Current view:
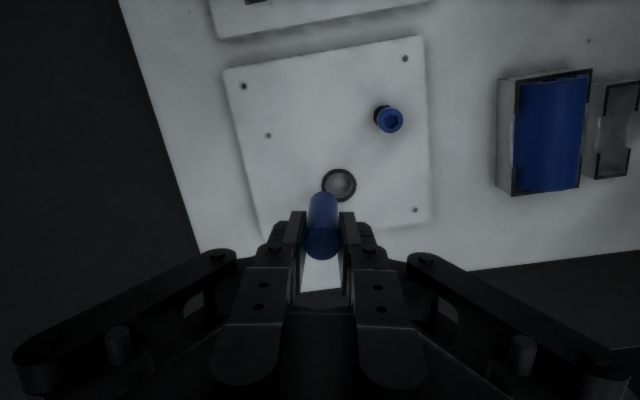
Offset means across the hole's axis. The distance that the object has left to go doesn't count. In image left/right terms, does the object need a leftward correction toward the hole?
No

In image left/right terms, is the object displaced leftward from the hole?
Yes

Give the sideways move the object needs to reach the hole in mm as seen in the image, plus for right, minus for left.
+10 mm

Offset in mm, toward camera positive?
-4 mm

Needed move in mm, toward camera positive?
4 mm

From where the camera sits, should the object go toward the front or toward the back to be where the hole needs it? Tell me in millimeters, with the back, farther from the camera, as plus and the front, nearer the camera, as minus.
-4 mm
